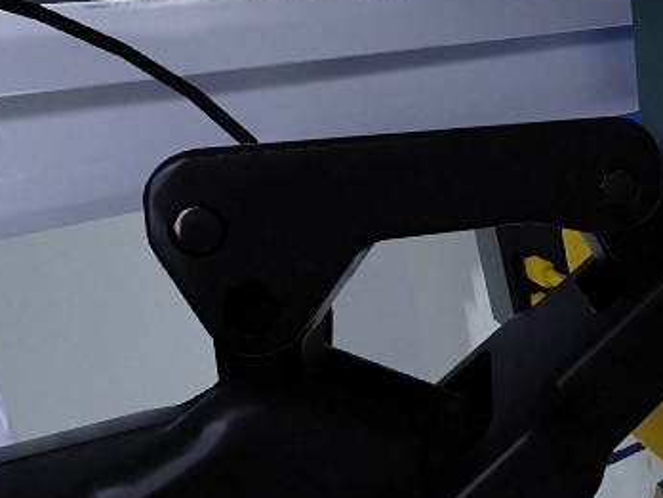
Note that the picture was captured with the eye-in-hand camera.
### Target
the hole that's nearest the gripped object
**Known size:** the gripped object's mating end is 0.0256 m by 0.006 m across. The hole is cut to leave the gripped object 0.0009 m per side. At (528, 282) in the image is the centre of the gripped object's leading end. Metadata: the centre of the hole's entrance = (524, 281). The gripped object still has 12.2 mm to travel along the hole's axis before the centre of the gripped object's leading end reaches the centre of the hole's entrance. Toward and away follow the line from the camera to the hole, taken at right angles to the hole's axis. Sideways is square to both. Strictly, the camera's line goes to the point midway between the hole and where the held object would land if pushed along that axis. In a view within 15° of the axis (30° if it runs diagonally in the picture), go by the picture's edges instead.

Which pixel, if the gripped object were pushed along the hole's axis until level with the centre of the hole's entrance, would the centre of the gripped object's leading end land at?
(519, 277)
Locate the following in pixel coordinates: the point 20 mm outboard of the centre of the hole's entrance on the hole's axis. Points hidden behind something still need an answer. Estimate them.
(541, 289)
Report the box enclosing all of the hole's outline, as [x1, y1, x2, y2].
[510, 250, 537, 312]
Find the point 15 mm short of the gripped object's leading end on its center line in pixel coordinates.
(542, 289)
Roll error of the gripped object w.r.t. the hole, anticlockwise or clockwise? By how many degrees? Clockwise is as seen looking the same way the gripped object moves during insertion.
clockwise, 1°
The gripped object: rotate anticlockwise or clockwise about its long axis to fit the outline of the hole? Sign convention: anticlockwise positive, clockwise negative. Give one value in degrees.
1
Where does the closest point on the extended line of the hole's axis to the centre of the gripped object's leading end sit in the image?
(534, 285)
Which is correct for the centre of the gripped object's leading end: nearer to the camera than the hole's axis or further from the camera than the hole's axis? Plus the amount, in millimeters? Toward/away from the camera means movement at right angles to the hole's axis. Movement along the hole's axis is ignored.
nearer, 3.0 mm
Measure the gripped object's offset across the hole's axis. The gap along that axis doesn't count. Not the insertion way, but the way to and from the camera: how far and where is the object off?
3.0 mm too close to the camera
